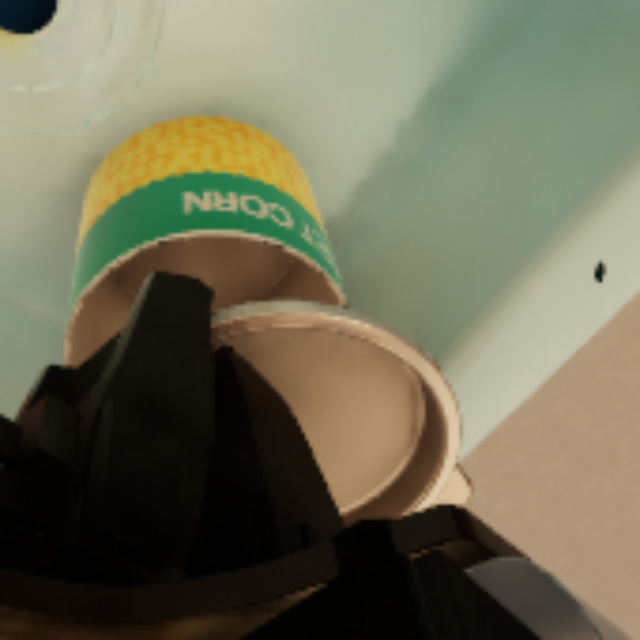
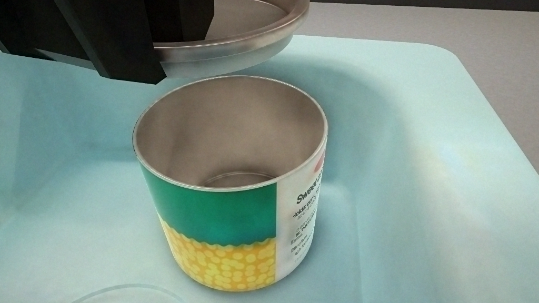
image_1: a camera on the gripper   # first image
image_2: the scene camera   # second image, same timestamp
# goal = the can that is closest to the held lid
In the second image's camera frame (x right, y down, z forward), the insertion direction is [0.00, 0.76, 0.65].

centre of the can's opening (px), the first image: (210, 354)
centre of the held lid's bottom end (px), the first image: (274, 422)
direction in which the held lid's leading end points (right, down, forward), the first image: [-0.06, -0.52, 0.85]
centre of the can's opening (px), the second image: (232, 119)
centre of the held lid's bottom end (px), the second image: (197, 31)
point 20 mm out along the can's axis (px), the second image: (226, 59)
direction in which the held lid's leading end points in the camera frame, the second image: [0.01, 0.75, 0.66]
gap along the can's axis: 25.0 mm
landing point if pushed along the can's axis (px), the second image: (208, 107)
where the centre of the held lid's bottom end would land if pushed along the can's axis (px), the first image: (259, 333)

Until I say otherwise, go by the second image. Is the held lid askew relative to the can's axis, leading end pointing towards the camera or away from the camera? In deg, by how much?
away, 1 degree

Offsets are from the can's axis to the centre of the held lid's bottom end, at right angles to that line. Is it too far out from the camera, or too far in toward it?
Too far out from the camera, 8.9 mm.

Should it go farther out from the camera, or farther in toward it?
Farther in toward the camera, 8.9 mm.

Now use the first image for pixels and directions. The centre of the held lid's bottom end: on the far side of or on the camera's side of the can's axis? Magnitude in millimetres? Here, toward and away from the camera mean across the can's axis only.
camera's side, 3.9 mm

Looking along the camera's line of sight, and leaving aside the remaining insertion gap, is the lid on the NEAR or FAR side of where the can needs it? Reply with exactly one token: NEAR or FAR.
NEAR
